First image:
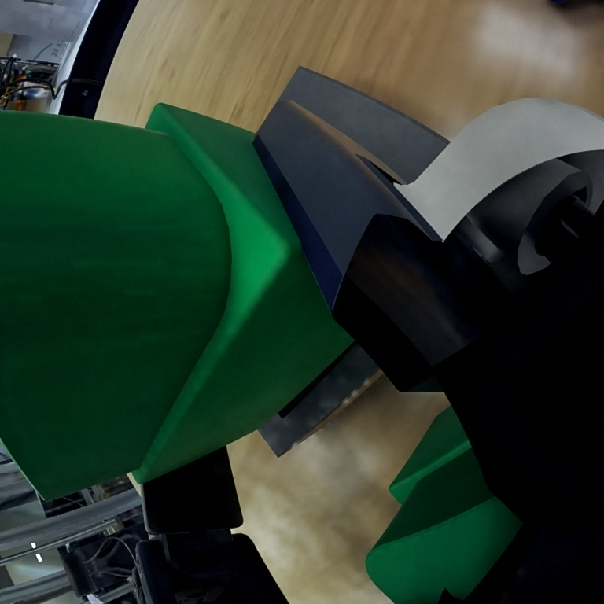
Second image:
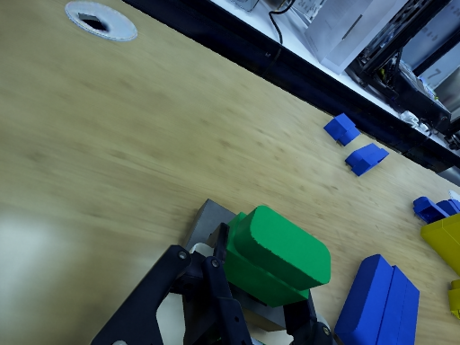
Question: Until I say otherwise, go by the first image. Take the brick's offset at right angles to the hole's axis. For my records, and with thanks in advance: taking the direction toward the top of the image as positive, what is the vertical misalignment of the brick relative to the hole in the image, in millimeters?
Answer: -1 mm
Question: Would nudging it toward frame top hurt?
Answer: No
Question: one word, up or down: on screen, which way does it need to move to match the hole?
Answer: up
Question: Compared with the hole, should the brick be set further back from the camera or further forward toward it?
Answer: Further back
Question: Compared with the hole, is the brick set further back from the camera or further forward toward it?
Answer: Further forward
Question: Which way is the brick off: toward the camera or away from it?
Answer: Toward the camera, 2 mm.
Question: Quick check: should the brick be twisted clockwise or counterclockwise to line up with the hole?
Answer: counterclockwise
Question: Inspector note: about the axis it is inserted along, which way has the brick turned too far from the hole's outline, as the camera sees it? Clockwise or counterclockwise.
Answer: clockwise
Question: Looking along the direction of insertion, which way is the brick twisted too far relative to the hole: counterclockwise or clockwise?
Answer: clockwise
